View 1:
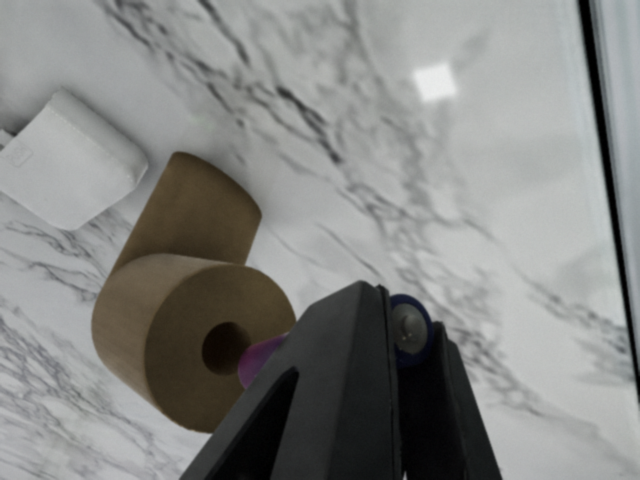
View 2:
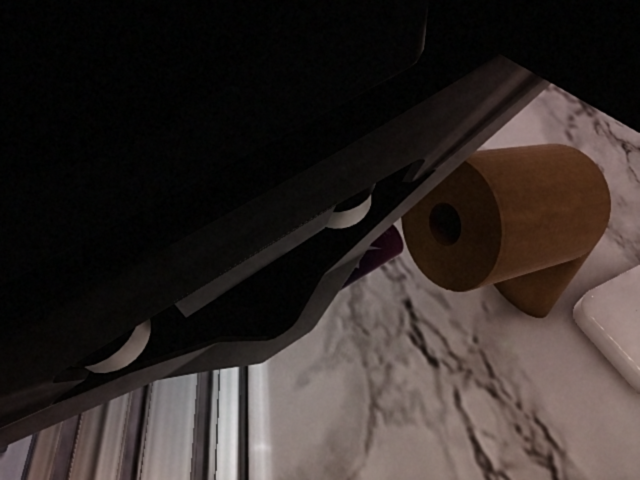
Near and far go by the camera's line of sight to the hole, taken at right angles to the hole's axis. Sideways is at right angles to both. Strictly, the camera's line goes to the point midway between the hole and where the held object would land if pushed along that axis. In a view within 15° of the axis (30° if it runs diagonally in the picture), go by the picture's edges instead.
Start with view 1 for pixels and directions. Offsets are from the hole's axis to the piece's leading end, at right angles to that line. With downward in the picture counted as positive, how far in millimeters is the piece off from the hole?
+1.4 mm

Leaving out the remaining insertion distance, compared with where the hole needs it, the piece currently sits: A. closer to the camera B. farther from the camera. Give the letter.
A

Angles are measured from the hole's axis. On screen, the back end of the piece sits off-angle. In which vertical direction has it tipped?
Up

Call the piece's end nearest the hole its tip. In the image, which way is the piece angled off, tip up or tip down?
Tip down
